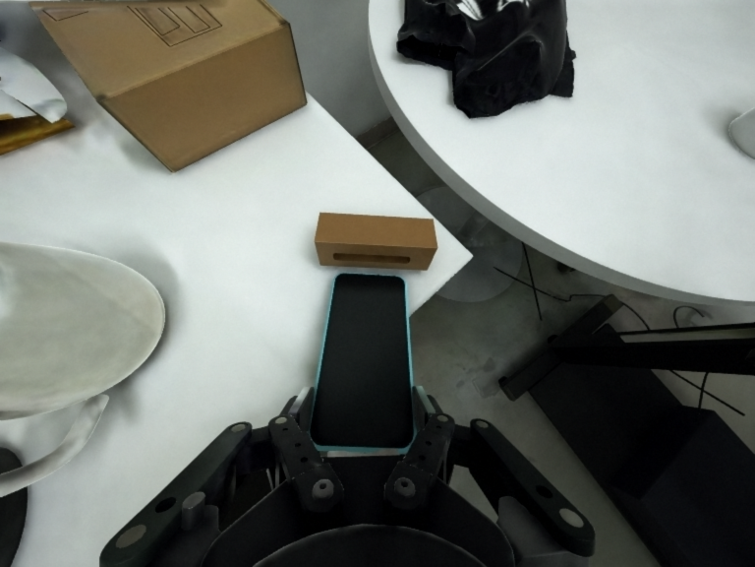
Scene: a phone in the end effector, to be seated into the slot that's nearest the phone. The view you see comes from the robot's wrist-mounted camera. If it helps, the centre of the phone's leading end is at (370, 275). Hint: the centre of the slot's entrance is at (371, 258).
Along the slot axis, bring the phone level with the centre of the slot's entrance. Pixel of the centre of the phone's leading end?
(370, 269)

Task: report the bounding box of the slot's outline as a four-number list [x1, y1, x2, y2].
[332, 253, 409, 263]

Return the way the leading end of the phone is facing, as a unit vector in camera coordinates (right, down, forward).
[0.02, -0.81, 0.59]

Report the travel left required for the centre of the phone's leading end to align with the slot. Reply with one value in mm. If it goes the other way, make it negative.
-1.2

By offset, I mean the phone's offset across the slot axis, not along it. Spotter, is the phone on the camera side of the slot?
No

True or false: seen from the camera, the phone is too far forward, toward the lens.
False

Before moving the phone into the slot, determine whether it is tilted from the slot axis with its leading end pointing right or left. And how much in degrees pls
Right, 1°

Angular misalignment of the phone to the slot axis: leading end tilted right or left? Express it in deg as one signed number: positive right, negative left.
1

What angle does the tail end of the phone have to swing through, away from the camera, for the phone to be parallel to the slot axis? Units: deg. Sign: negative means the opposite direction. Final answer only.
5

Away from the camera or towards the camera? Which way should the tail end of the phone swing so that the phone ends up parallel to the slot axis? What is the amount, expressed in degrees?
Away, 5°

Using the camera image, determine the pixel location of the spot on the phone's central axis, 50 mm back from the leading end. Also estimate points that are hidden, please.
(368, 320)

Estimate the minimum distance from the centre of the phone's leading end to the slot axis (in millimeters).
17.9 mm
